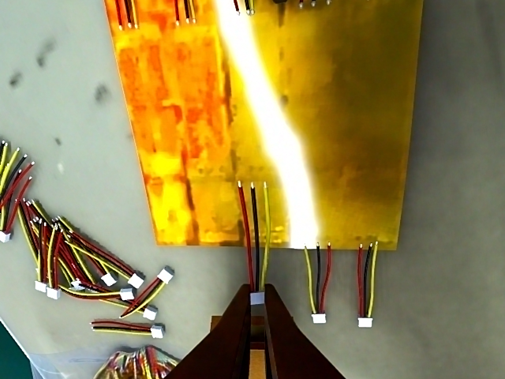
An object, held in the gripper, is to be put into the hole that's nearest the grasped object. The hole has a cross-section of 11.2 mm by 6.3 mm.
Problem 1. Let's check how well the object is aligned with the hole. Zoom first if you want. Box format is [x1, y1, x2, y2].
[200, 219, 360, 379]
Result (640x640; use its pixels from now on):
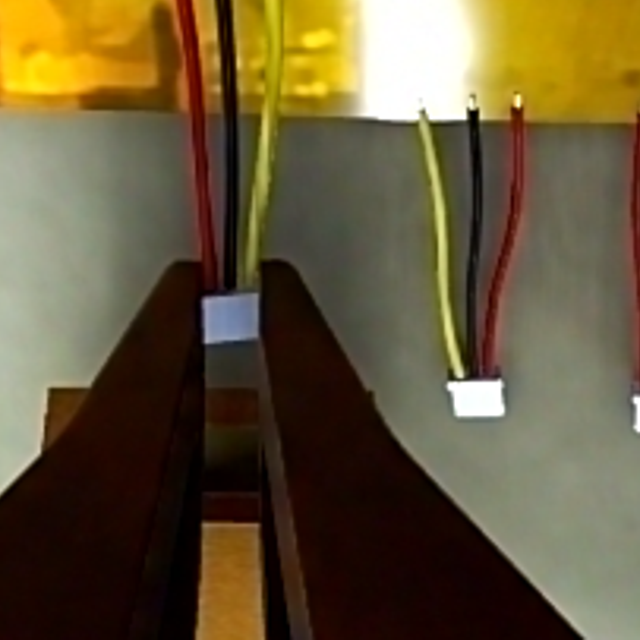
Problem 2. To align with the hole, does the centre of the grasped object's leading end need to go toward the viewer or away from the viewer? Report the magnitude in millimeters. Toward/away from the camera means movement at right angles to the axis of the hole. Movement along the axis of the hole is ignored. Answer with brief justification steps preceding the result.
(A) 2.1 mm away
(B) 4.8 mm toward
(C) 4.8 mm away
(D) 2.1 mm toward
Leading end at (228, 332), hole at (221, 459)
Gap along the axis ≈ 14.9 mm
Pushed straight in, it lands at (223, 413)
Its miss has a component of 46.2 px away from the viewer
Scale that way ≈ 9.59 px/mm
Offset = 46.2 / 9.59 = 4.8 mm
Answer: B
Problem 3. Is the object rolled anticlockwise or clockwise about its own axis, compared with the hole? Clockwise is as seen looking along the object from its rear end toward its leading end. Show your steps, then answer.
Across its leading end, its midline runs from (196, 335) to (260, 329)
Matched to the hole, that would run from (196, 332) to (260, 332)
So it's rolled about 7° anticlockwise
Answer: Anticlockwise
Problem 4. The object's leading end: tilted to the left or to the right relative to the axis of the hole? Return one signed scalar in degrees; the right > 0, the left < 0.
2
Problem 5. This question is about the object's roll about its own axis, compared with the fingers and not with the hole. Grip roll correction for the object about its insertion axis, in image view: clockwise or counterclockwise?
clockwise
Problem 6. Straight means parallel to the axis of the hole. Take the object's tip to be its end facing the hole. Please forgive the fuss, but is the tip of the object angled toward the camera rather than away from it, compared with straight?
Yes
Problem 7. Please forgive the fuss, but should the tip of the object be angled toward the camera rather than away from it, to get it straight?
No
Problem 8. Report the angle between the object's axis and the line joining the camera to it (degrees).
41 deg
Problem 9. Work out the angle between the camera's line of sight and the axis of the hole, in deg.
27 deg
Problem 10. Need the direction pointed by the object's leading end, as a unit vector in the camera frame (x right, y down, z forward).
[-0.01, 0.89, 0.46]
